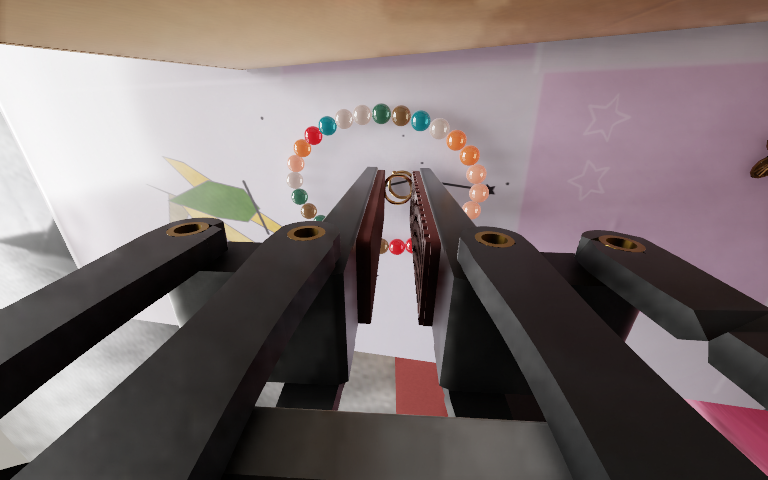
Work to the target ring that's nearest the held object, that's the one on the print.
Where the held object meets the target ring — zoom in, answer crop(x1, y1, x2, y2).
crop(330, 150, 430, 250)
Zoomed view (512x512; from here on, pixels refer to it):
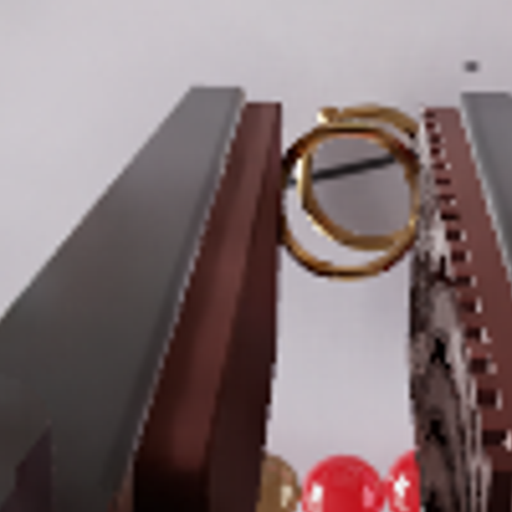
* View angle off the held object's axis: 3°
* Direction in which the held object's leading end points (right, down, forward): [0.04, -0.23, 0.97]
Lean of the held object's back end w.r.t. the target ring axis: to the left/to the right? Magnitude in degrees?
10° right
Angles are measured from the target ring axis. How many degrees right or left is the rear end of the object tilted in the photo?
10° right.
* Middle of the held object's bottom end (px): x=352, y=199
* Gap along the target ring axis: 6.8 mm
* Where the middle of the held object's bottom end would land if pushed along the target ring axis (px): x=366, y=178
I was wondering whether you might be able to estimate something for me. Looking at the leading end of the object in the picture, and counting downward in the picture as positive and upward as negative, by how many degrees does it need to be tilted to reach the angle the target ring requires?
-12°
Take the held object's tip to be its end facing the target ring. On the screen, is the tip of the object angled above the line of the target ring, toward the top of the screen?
No
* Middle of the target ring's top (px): x=364, y=178
